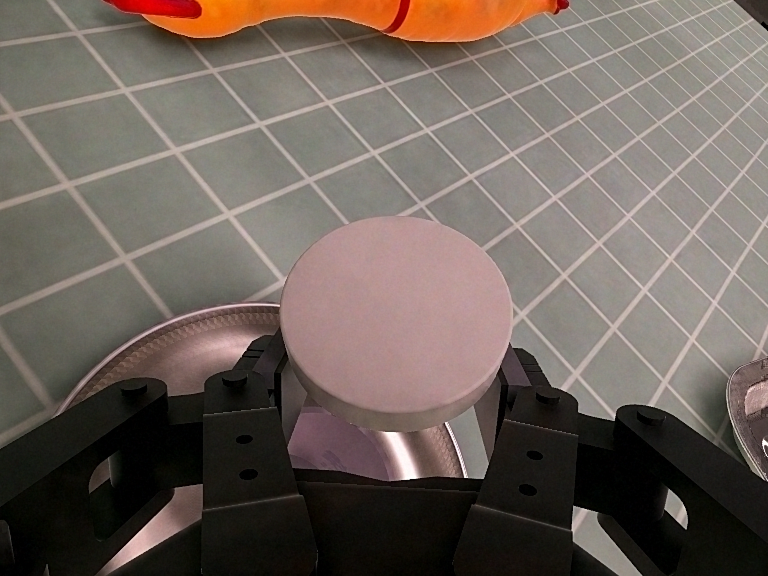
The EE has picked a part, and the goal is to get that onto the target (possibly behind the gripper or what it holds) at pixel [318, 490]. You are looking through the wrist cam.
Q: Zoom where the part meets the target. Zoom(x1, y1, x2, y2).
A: zoom(170, 116, 630, 576)
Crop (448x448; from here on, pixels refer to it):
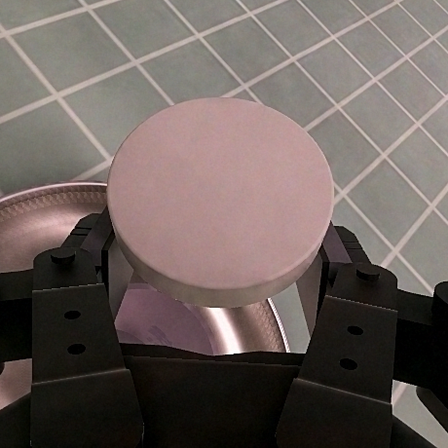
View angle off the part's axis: 31°
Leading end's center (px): [219, 205]
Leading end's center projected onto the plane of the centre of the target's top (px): [168, 261]
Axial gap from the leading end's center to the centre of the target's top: 37.1 mm
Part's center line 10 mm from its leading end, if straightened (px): [236, 186]
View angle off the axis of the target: 22°
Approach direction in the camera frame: [-0.40, 0.51, 0.76]
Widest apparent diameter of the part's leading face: 213 px
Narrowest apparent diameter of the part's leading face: 184 px
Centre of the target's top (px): [144, 364]
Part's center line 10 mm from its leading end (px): [220, 184]
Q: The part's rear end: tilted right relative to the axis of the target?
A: No
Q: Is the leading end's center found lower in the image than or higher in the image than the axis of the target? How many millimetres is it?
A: Higher, 30.5 mm
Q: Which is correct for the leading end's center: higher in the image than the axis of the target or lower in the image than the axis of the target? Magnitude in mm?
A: Higher, 30.5 mm
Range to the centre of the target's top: 15.5 cm
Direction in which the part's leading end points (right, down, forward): [-0.01, 0.57, 0.82]
